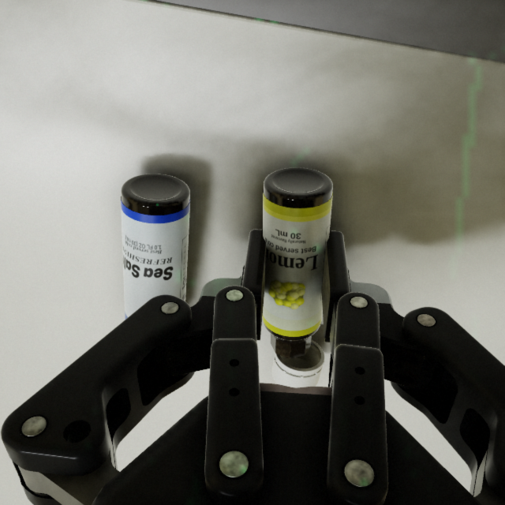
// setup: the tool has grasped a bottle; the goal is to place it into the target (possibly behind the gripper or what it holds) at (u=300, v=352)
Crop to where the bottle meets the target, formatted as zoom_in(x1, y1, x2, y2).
zoom_in(200, 210, 360, 370)
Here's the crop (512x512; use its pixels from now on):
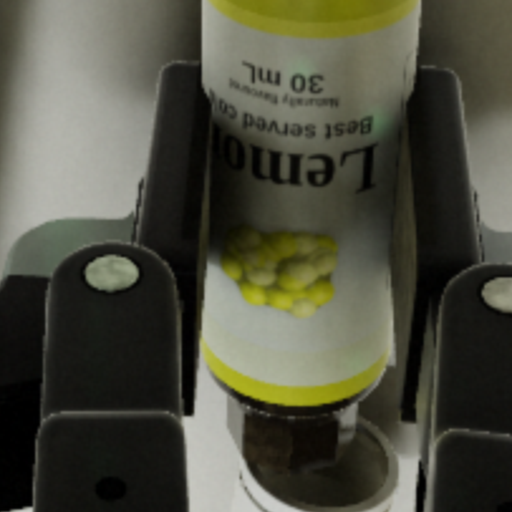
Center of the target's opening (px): [321, 456]
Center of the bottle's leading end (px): [290, 429]
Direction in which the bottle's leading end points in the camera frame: [0.01, 0.83, 0.55]
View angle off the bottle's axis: 46.5°
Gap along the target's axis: 2.4 mm
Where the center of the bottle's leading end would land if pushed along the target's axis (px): [288, 442]
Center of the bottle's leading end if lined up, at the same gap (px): [324, 443]
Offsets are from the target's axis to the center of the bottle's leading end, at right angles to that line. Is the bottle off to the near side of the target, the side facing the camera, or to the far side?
far
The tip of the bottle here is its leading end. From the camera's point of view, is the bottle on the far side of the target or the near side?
The far side
